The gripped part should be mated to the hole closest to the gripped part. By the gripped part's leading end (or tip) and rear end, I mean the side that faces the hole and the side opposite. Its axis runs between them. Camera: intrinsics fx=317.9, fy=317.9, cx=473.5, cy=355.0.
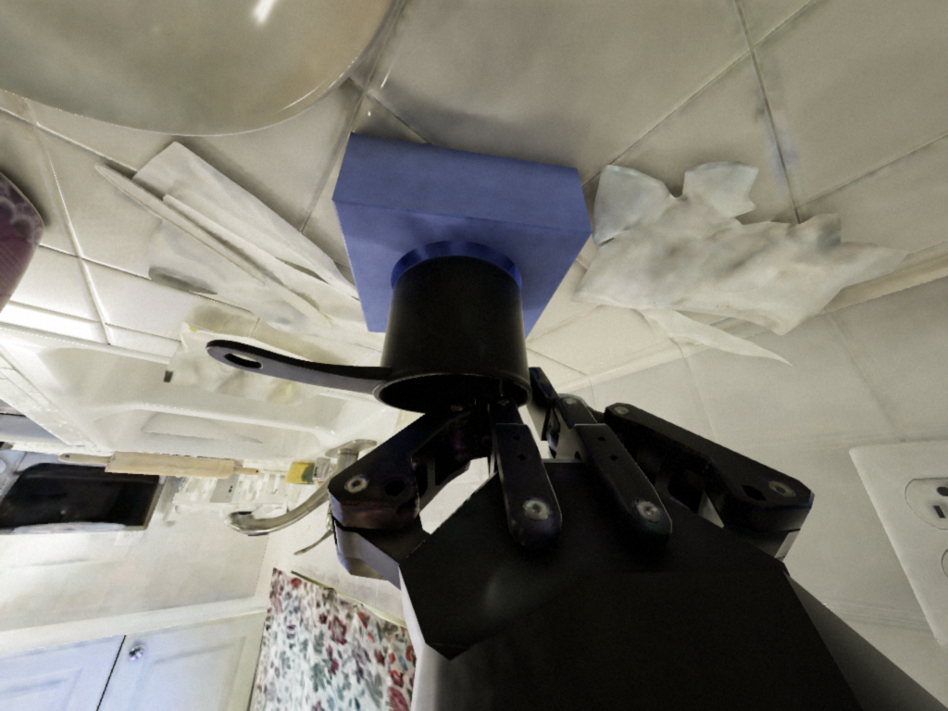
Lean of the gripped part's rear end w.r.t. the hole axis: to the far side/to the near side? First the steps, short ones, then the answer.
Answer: If it were straight, the gripped part would be seen about 53° from end-on
It's seen about 55° from end-on
Its rear end leans 55 - 53 = 2° to the far side, so its leading end points to the near side
=> Far side
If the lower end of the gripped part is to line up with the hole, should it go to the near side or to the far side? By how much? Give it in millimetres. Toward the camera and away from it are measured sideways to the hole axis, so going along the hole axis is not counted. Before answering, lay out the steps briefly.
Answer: Leading end at [457, 293], hole at [457, 290]
Gap along the axis ≈ 3.2 mm
Pushed straight in, it lands at [457, 289]
Its miss has a component of 0.9 px to the near side
Scale that way ≈ 1.1 px/mm
Offset = 0.9 / 1.1 = 0.8 mm
=> 0.8 mm to the far side
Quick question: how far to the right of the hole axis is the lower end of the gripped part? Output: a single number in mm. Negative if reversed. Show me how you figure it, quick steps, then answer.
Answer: Leading end at [457, 293], hole at [457, 290]
Gap along the axis ≈ 3.2 mm
Pushed straight in, it lands at [457, 289]
Its miss has a component of 0.1 px right
Scale that way ≈ 1.75 px/mm
Offset = 0.1 / 1.75 = 0.1 mm
=> 0.1
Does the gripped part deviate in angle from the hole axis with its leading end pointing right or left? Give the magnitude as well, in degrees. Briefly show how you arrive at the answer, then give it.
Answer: Leading end at [457, 293]
50 mm back along its center line: [456, 376]
If it were straight, that would be at [455, 375]
The difference has a component of 1.2 px right
At about 2.0 px/mm, that's 1.2 / 2.0 = 0.6 mm
Its rear end leans asin(0.6 / 50) = 1° that way, so its leading end points left
=> 1 degree left
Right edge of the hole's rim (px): [521, 292]
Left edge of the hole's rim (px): [391, 287]
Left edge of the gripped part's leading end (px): [396, 292]
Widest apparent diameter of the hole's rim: 131 px
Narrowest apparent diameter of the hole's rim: 83 px
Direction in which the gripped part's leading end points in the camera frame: [-0.02, -0.92, 0.40]
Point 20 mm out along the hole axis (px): [456, 319]
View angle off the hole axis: 52 degrees
